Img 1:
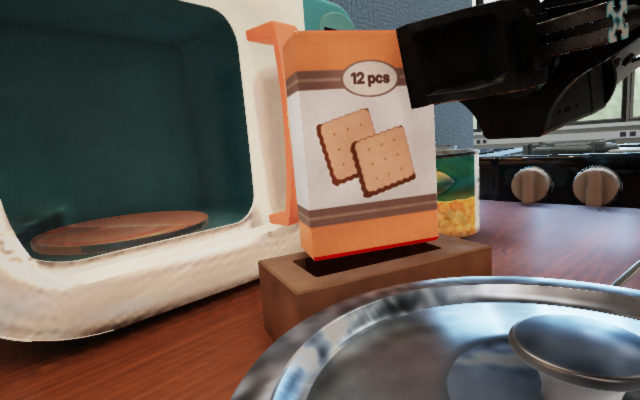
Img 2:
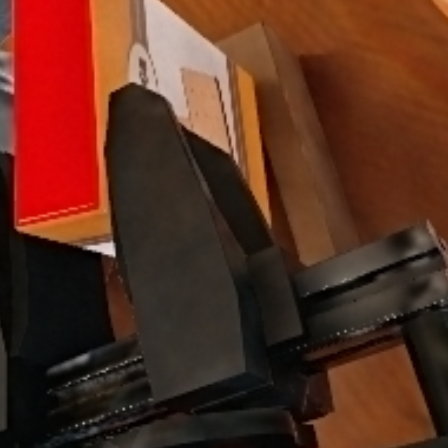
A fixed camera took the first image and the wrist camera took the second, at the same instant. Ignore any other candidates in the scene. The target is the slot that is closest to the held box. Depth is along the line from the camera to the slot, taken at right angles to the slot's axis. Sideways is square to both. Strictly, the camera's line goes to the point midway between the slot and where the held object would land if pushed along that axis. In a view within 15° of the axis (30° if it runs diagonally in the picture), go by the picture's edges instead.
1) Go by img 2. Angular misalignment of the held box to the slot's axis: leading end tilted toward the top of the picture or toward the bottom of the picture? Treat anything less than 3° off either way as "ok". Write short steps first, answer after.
Leading end at x=232, y=176
50 mm back along its center line: x=124, y=119
If it were straight, that would be at x=126, y=123
The difference has a component of 2.7 px toward the top of the picture
At about 5.31 px/mm, that's 2.7 / 5.31 = 0.5 mm
Its back end leans asin(0.5 / 50) = 1° that way, so its leading end points toward the bottom of the picture
Answer: ok
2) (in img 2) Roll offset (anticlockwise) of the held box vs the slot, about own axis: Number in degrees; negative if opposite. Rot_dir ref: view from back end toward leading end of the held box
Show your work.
Across its leading end, its midline runs from x=222, y=86 to x=243, y=275
Matched to the slot, that would run from x=209, y=90 to x=258, y=272
So it's rolled about 9° clockwise
Answer: -9
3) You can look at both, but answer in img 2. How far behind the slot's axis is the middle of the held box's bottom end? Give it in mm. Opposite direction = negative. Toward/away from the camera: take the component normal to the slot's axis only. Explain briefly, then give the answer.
Img 2: leading end at x=232, y=176, slot at x=230, y=174
Img 1: leading end at x=369, y=245, slot at x=368, y=254
Let g be the gap along the axis, d the offset away from img 2's camera, and s the offset downward in img 2
s ≈ 0.3 mm
In img 2 it looks -0.7 mm out along the axis: 0.45 g + 0.89 d = -0.7
In img 1 it looks 3.3 mm out along the axis: 0.96 g - 0.28 d - 0.07 s = 3.3
Solving: g = 2.8 mm, d = -2.2 mm
Answer: -2.2
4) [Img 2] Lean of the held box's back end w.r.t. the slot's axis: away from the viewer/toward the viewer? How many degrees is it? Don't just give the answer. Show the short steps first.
If it were straight, the held box would be seen about 26° from end-on
It's seen about 27° from end-on
Its back end leans 27 - 26 = 1° away from the viewer, so its leading end points toward the viewer
Answer: Away, 1°
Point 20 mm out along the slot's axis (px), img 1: x=365, y=200
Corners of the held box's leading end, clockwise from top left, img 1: x=300, y=249, x=415, y=231, x=440, y=240, x=313, y=262
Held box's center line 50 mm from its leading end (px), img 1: x=360, y=105
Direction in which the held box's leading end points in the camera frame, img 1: [0.08, 0.98, 0.16]
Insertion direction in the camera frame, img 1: [0.07, 0.99, 0.15]
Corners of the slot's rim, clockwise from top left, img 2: x=169, y=99, x=241, y=66, x=301, y=262, x=218, y=289
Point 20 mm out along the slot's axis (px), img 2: x=194, y=156
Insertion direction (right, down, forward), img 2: [0.48, 0.26, 0.84]
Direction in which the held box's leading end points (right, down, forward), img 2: [0.49, 0.27, 0.83]
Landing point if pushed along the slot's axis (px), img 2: x=237, y=179
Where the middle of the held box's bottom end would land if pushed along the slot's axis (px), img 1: x=370, y=252
